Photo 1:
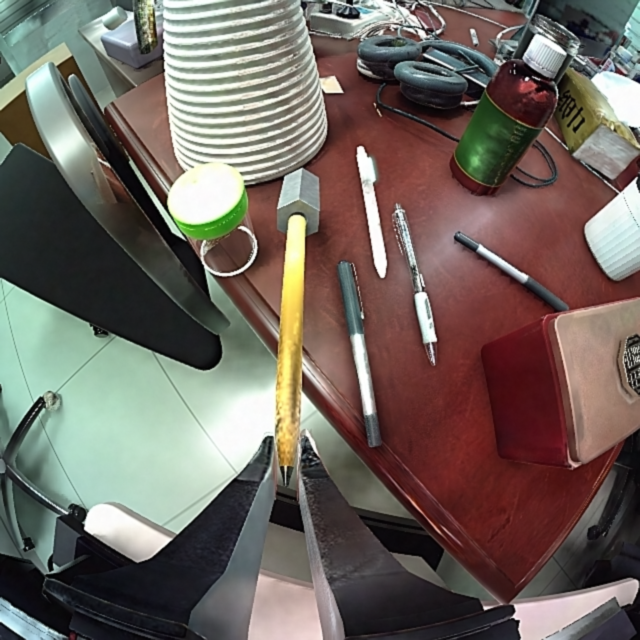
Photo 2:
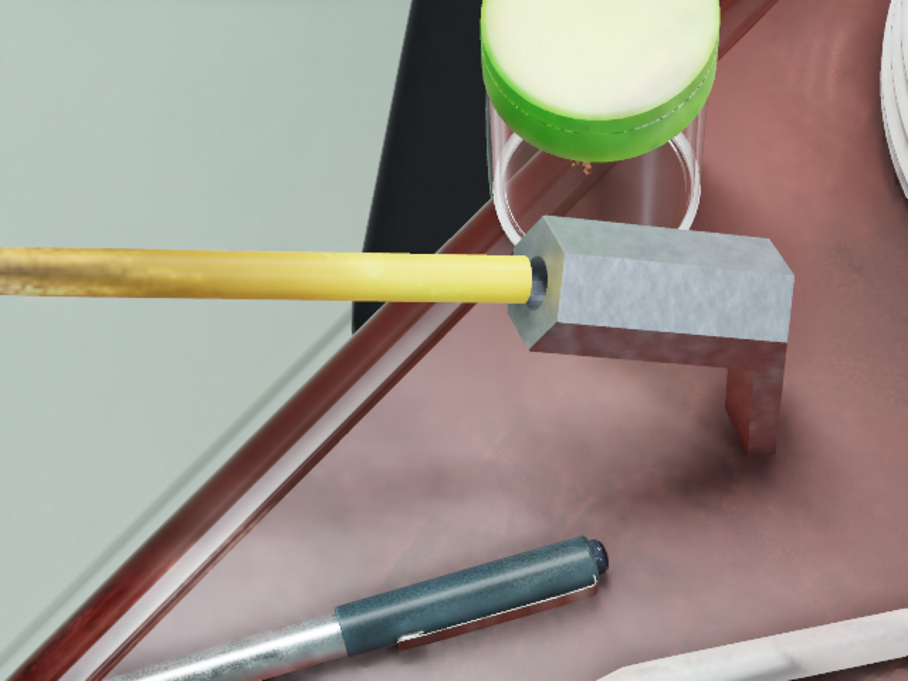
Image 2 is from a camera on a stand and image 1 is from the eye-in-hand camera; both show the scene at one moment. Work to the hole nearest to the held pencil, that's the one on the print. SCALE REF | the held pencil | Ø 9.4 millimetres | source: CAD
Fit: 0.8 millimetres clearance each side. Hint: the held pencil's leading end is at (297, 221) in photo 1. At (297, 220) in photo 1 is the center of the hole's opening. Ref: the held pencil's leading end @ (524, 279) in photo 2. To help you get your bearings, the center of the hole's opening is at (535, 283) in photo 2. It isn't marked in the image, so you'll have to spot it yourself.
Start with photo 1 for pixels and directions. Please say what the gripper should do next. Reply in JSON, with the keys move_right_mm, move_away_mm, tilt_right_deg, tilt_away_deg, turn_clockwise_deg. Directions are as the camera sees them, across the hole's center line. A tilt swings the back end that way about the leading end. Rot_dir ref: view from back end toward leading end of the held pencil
{"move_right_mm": 0.4, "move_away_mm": 0.4, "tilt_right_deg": -1, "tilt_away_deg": -8, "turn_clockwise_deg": 0}
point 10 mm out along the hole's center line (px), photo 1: (297, 229)
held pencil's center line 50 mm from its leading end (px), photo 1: (293, 288)
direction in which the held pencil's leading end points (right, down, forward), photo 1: [-0.01, -0.81, 0.58]
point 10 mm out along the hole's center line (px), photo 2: (490, 278)
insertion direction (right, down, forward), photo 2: [0.91, 0.08, 0.41]
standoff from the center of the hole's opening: 2.7 mm
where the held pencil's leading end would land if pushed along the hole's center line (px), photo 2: (536, 280)
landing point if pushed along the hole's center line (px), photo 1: (297, 219)

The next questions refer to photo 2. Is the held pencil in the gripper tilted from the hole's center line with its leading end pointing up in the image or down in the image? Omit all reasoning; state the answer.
up

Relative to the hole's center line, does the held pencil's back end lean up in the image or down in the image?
down

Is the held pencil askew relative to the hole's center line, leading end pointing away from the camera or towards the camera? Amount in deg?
towards, 6°
